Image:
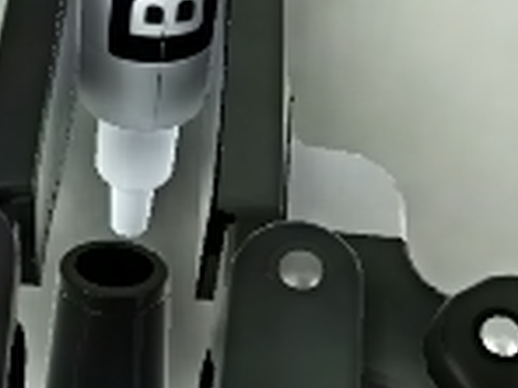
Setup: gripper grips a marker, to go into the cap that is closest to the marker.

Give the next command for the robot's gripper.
Tilt the marker's back end 13° away from the camera, pivoting on its leading end. Shift the marker 5.9 mm toward the camera. Then guide it straight in.
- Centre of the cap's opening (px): (114, 266)
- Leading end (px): (128, 229)
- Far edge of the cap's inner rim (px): (115, 246)
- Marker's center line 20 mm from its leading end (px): (138, 119)
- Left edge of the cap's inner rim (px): (74, 263)
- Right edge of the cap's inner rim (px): (153, 269)
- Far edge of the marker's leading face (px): (129, 216)
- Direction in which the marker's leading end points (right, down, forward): [-0.08, 0.87, 0.48]
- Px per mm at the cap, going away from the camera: 3.8
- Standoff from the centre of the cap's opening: 2.9 mm
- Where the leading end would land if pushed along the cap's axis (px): (127, 245)
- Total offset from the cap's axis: 6.1 mm
